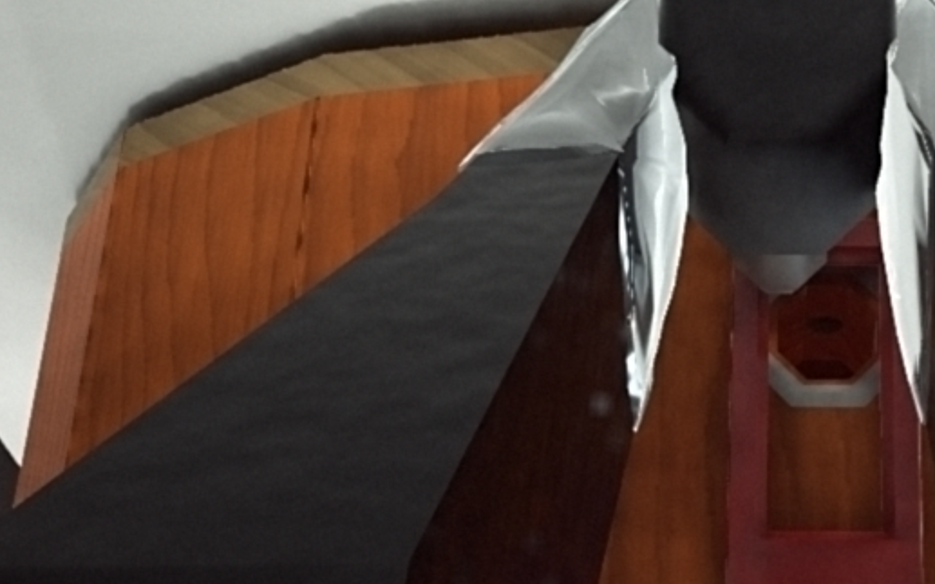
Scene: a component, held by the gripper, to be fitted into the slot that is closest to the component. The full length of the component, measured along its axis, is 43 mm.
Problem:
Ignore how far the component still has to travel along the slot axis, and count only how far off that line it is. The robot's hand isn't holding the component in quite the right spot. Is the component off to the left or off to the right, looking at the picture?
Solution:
It's off to the left.
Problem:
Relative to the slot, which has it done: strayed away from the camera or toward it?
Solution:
away
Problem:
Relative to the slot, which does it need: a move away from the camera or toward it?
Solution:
toward
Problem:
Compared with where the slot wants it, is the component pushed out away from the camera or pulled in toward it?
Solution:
Pushed out
